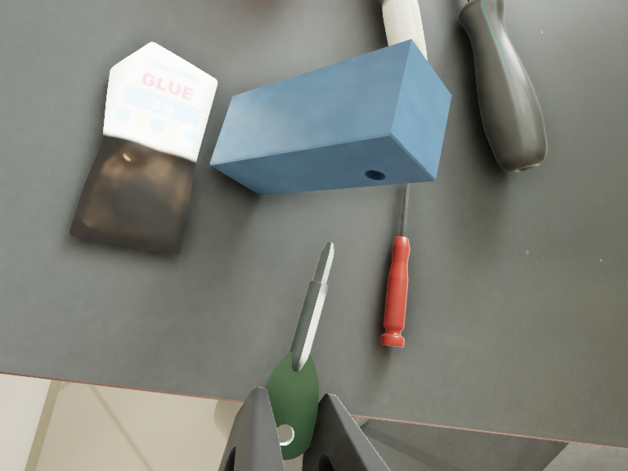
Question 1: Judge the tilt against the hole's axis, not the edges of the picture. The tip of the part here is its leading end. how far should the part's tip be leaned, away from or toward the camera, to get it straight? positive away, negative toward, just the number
+4°

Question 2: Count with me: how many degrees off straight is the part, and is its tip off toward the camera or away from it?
4 degrees, toward the camera.

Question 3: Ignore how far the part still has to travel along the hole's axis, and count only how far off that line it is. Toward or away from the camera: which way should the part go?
Toward the camera

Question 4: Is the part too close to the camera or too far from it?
Too far

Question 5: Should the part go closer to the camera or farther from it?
Closer

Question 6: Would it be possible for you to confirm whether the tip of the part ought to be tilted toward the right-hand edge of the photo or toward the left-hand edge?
It ought to be tilted toward the left-hand edge.

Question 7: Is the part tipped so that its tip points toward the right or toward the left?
Its tip points toward the right.

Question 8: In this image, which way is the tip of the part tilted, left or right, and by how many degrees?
Right, 2 degrees

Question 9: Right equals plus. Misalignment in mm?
-8.4 mm

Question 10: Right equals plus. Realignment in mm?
8.4 mm
